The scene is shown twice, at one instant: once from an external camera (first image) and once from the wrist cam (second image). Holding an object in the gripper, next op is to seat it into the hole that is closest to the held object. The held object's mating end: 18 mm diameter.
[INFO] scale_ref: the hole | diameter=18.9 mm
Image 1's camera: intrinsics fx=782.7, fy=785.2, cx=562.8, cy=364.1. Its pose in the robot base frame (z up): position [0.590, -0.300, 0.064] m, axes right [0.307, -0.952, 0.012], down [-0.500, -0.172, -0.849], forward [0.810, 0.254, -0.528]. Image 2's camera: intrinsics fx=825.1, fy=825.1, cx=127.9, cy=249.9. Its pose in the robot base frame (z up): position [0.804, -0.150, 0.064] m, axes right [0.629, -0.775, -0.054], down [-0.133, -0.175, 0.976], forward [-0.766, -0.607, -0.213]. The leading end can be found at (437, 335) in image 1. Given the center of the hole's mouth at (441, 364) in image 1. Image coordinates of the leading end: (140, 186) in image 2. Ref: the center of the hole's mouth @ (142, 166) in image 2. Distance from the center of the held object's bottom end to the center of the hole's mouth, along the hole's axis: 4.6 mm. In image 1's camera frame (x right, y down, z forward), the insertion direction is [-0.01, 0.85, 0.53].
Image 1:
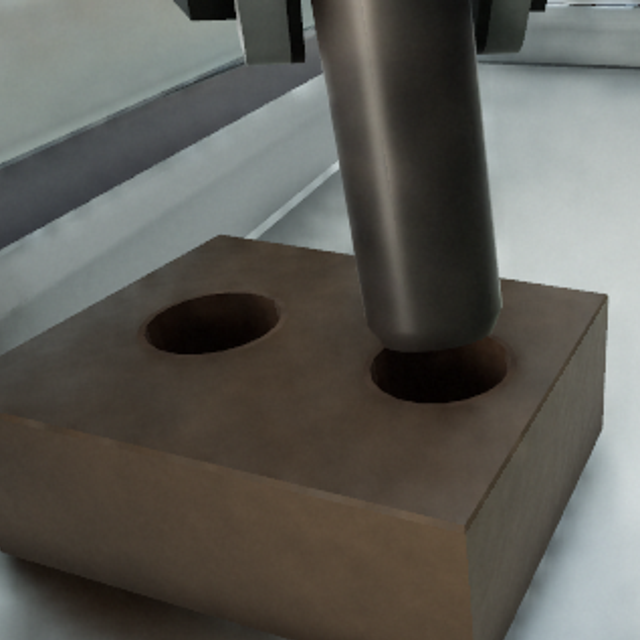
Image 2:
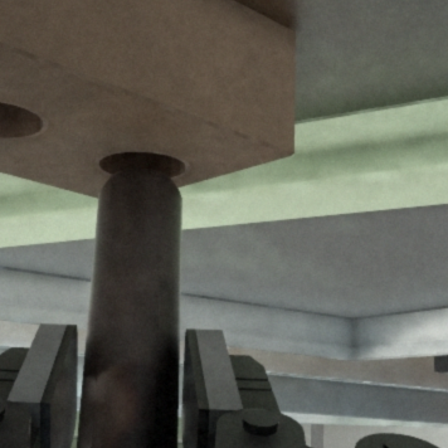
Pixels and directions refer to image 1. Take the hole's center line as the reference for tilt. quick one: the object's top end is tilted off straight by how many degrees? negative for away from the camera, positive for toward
-15°
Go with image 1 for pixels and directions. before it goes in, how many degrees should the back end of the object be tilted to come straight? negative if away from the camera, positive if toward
+15°
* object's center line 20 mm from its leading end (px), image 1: (416, 181)
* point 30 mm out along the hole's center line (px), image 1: (422, 144)
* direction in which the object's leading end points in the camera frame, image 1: [0.08, 0.95, 0.31]
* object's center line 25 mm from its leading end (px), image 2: (135, 292)
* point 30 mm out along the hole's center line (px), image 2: (135, 303)
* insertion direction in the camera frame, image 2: [0.05, -0.98, 0.21]
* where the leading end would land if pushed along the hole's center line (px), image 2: (141, 166)
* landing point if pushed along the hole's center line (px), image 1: (440, 364)
